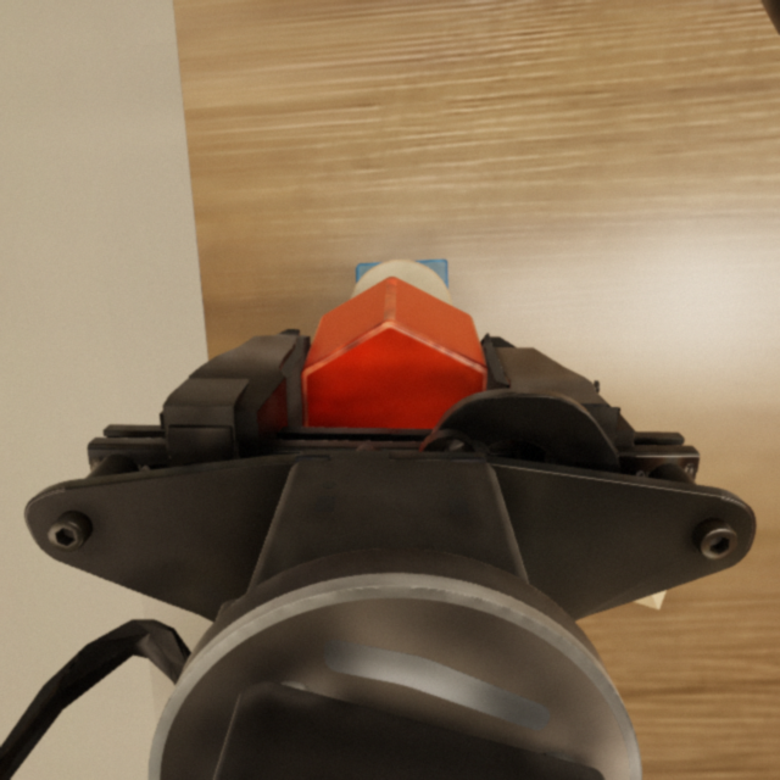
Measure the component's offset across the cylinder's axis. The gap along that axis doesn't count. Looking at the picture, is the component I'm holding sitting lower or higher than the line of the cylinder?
lower
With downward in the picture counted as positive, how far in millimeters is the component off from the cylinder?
+10 mm
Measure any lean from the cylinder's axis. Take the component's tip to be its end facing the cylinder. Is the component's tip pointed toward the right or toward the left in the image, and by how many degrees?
Toward the left, 2.3°
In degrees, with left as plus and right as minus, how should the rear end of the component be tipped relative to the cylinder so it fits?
+2.3°
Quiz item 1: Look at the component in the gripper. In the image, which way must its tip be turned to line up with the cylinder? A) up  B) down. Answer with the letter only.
B
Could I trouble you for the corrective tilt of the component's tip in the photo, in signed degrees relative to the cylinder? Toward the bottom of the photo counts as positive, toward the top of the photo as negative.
+13.1°
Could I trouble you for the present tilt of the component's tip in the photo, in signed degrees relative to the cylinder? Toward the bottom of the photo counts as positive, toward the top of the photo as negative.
-13.1°
